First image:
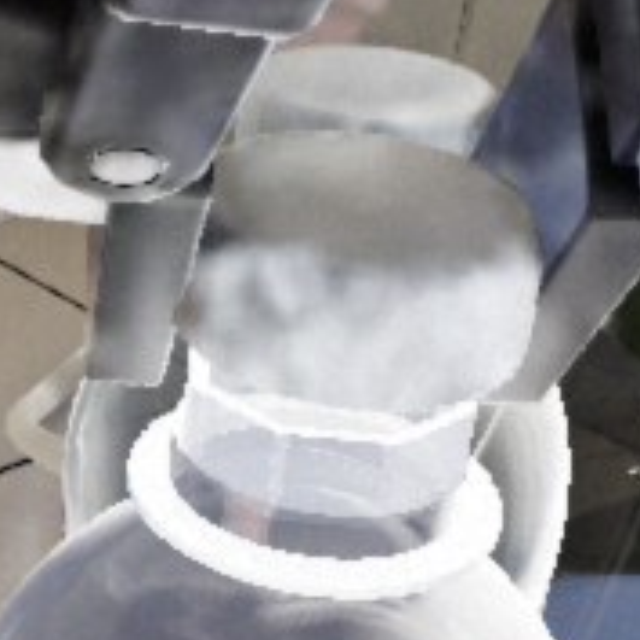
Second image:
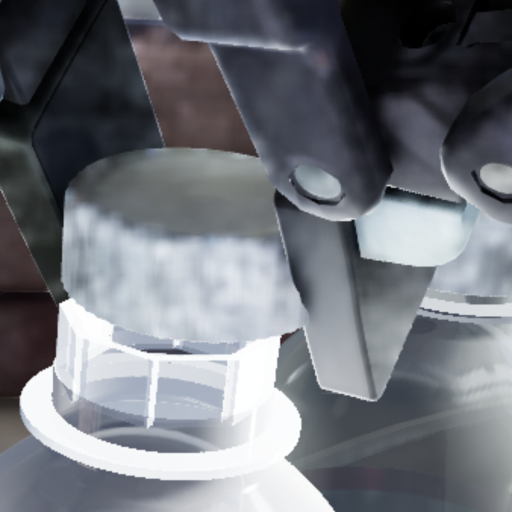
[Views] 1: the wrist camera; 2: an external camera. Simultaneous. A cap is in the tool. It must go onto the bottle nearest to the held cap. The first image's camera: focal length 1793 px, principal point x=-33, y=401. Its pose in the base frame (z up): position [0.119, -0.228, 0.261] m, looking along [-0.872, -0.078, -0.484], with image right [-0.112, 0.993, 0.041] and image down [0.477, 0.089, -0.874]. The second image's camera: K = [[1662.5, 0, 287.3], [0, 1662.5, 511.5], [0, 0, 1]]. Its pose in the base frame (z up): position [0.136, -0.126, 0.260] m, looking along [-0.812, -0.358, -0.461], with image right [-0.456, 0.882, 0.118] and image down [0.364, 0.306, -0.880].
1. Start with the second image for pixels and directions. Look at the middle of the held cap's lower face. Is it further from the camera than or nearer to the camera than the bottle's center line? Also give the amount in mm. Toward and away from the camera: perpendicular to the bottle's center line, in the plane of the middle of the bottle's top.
Further, 2.7 mm
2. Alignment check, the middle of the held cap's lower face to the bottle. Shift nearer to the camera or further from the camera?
Nearer
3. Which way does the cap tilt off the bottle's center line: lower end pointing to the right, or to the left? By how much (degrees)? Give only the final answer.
Right, 1°
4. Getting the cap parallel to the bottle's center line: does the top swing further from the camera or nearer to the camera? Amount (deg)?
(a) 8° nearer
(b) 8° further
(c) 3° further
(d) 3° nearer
c
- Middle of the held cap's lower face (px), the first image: x=343, y=319
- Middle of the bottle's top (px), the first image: x=329, y=371
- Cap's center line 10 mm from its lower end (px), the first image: x=361, y=212
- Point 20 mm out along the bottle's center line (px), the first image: x=365, y=144
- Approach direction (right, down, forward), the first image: [-0.04, 0.87, 0.48]
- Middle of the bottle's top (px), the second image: x=170, y=319
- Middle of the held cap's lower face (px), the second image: x=196, y=286
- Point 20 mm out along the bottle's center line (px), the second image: x=186, y=142
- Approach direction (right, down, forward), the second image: [-0.12, 0.88, 0.46]
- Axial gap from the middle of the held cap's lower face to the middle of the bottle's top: 3.1 mm
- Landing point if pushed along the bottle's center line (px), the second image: x=193, y=312
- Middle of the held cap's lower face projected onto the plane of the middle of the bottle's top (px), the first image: x=337, y=352
